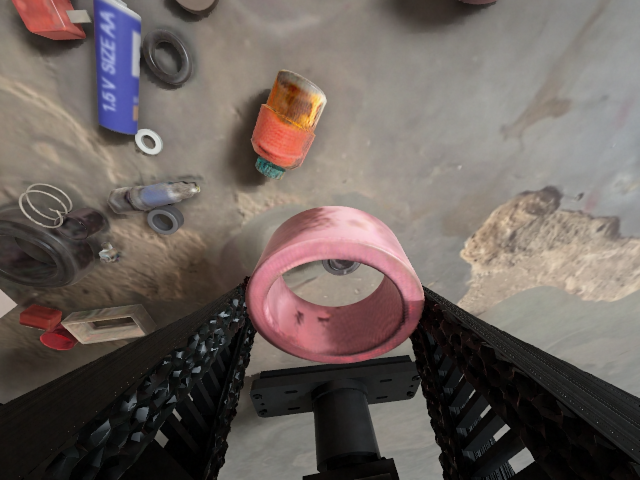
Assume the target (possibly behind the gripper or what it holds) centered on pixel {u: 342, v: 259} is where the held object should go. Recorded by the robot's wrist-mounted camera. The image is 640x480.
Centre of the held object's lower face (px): (332, 269)
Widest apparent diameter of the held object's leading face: 138 px
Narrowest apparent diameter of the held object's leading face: 110 px
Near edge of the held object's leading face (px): (313, 207)
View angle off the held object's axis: 38 degrees
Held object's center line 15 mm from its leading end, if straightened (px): (337, 289)
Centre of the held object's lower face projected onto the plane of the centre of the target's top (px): (325, 242)
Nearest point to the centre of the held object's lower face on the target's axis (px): (352, 288)
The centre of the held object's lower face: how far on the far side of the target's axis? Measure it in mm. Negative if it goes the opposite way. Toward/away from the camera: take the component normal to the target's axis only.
-16.7
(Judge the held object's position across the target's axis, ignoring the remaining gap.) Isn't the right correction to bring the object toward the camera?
No
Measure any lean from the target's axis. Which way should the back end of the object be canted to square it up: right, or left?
It should be canted right.
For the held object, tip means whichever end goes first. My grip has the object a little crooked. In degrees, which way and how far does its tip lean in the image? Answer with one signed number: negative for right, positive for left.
-8°
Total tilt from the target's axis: 8 degrees
